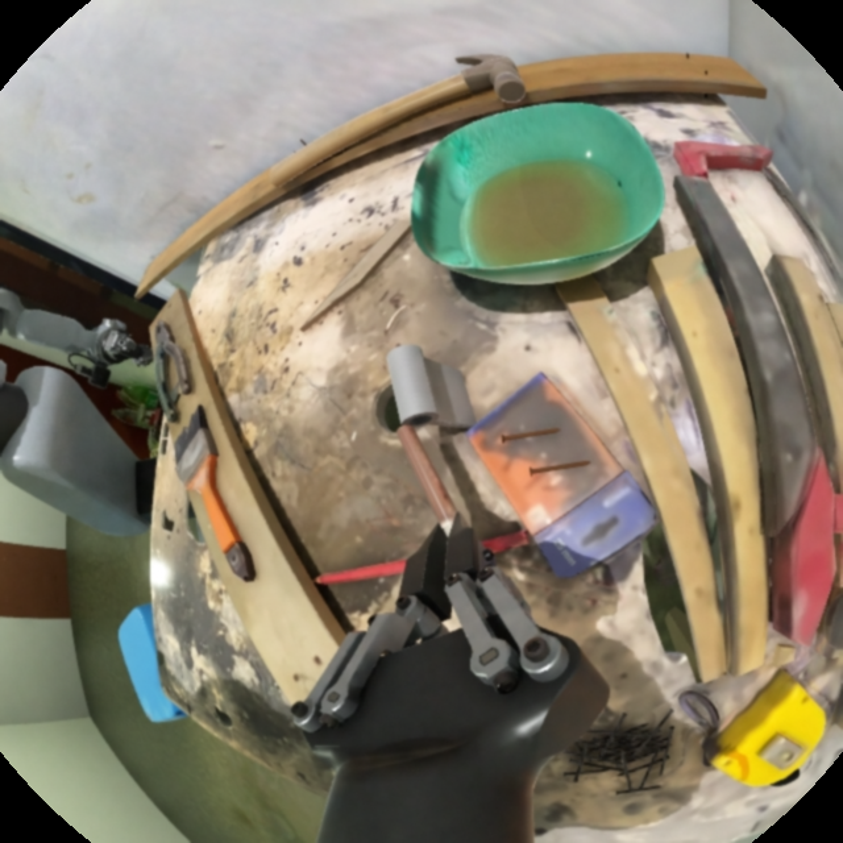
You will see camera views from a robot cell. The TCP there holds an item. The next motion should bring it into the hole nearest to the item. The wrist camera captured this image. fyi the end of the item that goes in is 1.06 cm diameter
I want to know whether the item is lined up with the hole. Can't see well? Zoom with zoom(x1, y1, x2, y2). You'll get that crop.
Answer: zoom(320, 380, 460, 520)
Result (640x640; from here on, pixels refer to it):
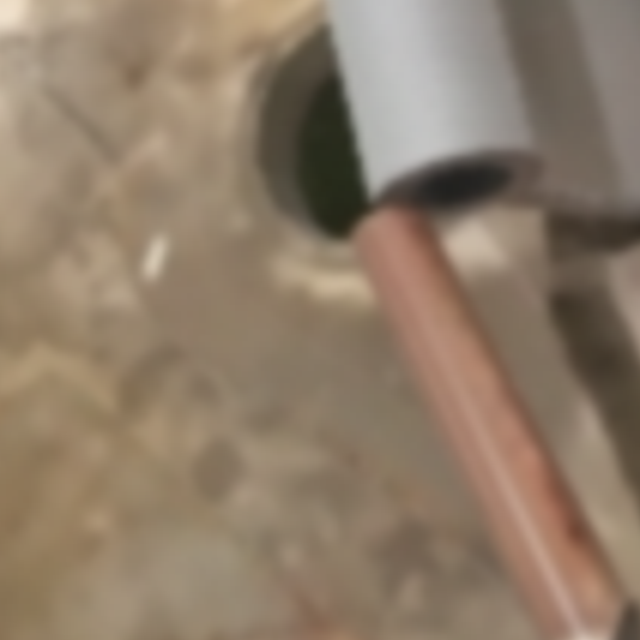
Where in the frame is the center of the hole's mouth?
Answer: [460, 186]
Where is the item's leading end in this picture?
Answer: [384, 220]
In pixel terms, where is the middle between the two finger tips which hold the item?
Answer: [607, 626]
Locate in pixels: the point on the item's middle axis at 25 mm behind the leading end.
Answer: [475, 402]
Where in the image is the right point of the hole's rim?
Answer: [513, 174]
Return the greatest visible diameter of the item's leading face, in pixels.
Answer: 82
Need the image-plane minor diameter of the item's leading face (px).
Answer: 27
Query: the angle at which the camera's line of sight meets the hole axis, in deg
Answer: 70
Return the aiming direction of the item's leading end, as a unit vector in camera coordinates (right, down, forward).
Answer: [-0.44, -0.84, 0.33]
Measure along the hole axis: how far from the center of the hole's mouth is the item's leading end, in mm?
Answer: 2.0 mm
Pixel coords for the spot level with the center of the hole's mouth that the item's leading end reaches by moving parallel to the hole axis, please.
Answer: [380, 205]
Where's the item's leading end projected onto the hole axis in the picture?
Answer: [464, 202]
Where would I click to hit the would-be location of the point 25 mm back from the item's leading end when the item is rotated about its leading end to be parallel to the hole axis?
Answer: [429, 418]
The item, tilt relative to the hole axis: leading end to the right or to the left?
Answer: Left
